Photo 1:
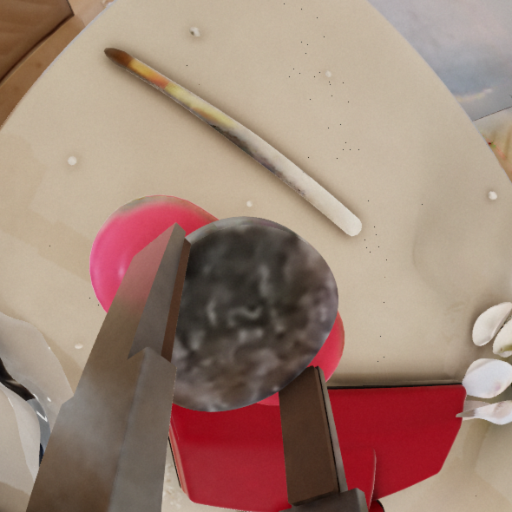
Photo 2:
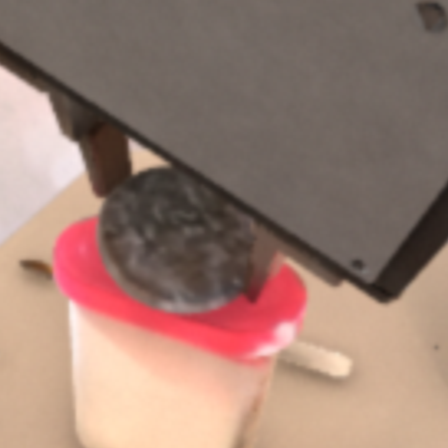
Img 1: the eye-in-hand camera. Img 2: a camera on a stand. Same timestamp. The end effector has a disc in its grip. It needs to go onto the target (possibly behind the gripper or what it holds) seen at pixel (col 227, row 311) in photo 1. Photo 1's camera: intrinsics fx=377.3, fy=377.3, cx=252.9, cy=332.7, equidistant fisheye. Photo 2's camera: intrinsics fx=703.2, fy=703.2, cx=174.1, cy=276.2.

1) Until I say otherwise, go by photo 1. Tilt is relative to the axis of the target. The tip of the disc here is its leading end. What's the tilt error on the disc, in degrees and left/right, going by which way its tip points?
5° left

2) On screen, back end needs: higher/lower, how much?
Higher, 14°

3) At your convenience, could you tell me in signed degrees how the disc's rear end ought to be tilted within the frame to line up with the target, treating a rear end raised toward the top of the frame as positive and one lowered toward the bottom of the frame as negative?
+14°

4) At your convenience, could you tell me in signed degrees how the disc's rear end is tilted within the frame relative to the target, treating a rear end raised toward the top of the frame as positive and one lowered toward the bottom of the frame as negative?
-14°
